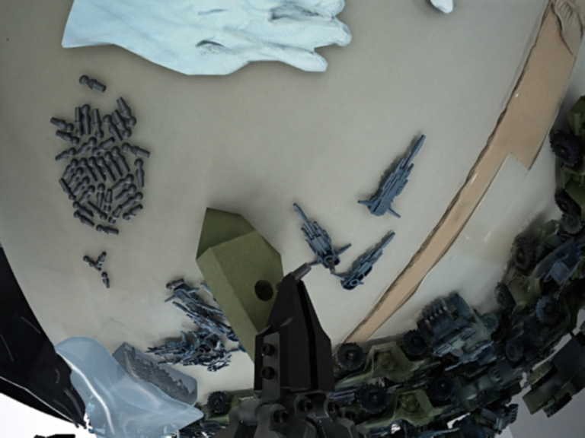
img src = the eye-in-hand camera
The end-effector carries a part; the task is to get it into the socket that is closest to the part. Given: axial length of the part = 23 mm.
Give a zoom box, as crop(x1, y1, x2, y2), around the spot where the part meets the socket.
crop(220, 260, 320, 360)
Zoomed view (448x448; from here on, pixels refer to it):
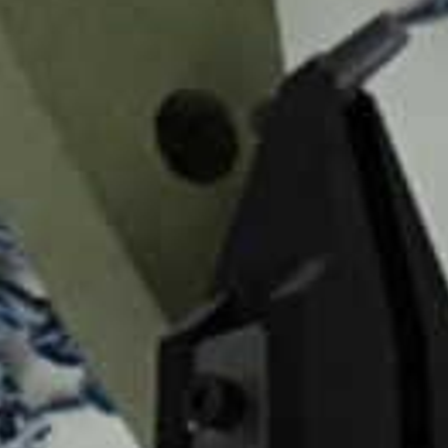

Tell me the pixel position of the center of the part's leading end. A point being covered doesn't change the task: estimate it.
[257, 139]

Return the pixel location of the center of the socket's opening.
[197, 136]

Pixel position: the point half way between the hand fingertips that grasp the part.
[324, 64]

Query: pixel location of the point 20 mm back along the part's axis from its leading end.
[377, 42]

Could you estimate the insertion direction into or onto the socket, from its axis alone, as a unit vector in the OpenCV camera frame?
[-0.62, 0.44, 0.65]

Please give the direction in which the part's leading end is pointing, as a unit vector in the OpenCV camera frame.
[-0.71, 0.65, 0.27]

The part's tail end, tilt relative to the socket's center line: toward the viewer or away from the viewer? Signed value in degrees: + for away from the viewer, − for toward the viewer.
22

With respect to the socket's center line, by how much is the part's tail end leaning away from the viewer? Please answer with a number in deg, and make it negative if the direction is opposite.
22

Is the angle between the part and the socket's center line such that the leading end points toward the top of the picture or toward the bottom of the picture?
Down

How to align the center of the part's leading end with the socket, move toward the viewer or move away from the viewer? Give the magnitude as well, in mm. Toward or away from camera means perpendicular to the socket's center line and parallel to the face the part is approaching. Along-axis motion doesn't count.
Away, 2 mm

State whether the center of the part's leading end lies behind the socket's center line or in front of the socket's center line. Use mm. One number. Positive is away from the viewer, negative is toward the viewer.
-2
